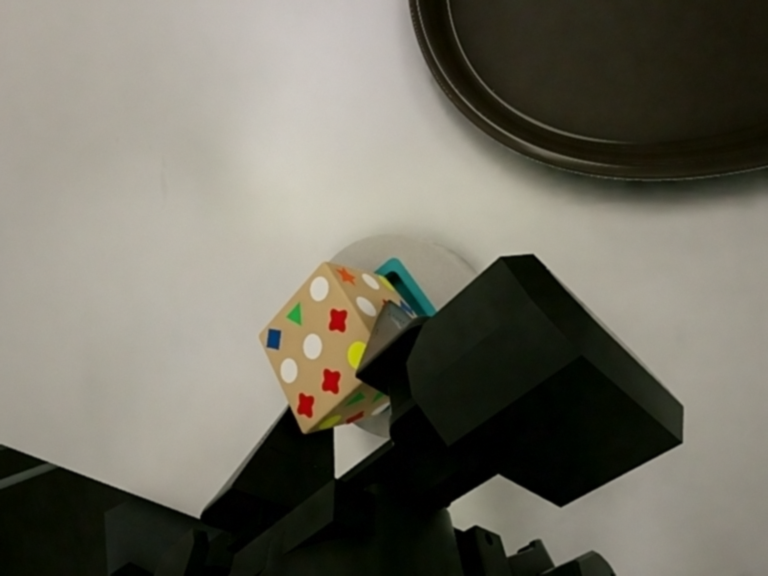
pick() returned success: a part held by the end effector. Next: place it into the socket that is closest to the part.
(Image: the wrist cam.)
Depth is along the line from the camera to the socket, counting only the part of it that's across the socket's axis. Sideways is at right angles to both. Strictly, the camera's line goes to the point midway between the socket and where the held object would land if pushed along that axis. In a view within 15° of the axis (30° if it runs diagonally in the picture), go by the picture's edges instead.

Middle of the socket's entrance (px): x=385, y=337
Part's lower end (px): x=382, y=344
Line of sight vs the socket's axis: 28°
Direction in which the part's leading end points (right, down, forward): [0.55, 0.11, 0.83]
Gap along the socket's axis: 7 mm
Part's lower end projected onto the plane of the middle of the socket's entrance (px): x=387, y=342
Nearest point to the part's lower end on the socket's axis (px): x=380, y=338

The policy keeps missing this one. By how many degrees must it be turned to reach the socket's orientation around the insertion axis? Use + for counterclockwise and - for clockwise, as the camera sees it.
-8°

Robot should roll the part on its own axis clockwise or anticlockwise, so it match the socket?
clockwise

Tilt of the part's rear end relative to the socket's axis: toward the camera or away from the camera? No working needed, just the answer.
Away

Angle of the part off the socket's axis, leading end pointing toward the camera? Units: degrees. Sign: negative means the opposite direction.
3
